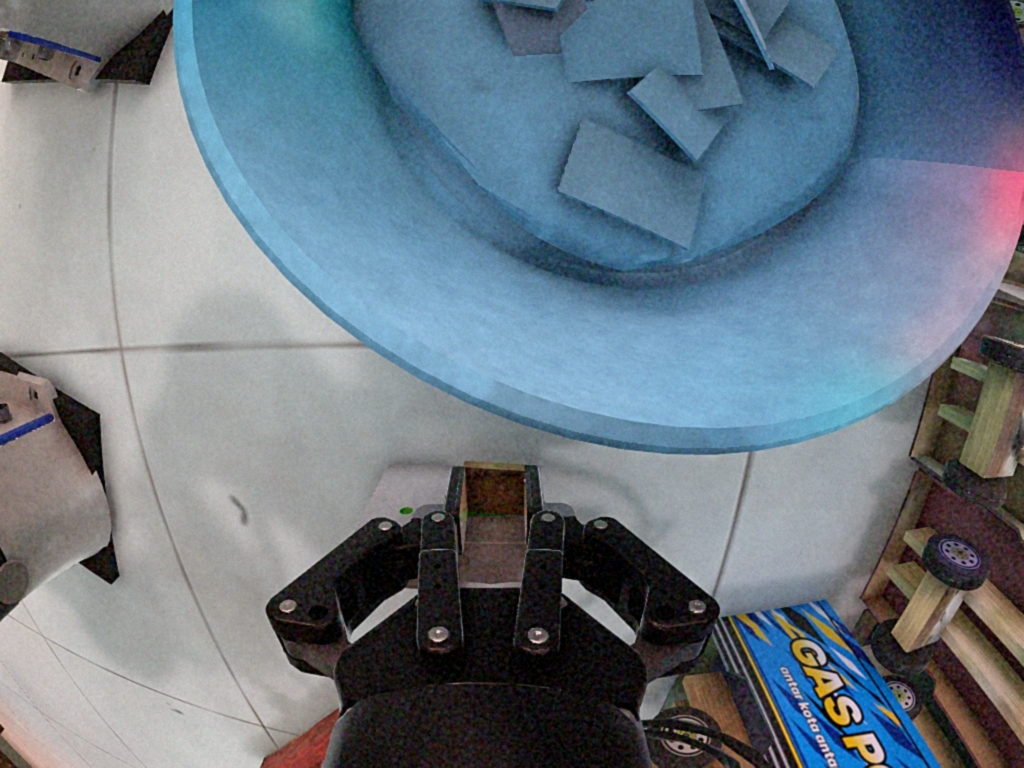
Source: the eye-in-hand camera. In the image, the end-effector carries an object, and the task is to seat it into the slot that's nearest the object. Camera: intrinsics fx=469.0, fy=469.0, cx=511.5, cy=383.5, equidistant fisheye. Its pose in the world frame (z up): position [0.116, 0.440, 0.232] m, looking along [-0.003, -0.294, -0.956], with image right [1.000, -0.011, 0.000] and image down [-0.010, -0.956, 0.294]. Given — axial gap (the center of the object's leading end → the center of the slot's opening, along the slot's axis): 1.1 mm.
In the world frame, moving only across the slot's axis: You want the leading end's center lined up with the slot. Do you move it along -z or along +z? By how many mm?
0.0 mm
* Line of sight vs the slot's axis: 57 degrees
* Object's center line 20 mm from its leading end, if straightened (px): [495, 472]

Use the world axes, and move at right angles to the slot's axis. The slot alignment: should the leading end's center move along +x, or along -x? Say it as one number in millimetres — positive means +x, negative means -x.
+0.4

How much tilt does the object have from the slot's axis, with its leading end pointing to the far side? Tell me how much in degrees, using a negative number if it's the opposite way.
+4
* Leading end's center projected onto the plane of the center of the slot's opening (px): [496, 512]

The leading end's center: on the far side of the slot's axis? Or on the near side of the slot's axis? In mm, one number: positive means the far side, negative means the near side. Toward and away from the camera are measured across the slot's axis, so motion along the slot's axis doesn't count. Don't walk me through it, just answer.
0.0
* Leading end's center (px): [496, 510]
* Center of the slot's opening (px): [497, 512]

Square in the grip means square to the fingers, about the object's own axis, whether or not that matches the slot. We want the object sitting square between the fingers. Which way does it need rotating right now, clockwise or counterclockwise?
It needs rotating counterclockwise, by 7°.

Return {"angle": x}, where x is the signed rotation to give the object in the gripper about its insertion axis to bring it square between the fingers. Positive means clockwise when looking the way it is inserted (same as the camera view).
{"angle": -7}
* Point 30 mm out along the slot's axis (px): [495, 453]
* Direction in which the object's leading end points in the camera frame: [0.00, 0.93, 0.36]

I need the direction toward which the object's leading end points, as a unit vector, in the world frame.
[-0.02, -1.00, -0.07]
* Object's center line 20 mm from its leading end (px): [495, 473]

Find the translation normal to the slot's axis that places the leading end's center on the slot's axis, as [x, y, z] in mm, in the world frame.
[0.4, 0.0, 0.0]

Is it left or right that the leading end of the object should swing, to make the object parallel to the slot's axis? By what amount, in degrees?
Right, 1 degree

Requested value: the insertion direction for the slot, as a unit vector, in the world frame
[0.00, -1.00, 0.00]

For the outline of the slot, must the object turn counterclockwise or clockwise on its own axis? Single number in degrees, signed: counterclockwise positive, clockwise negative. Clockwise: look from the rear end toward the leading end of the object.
+6

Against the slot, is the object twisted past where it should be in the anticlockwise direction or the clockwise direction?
clockwise
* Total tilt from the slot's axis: 4 degrees
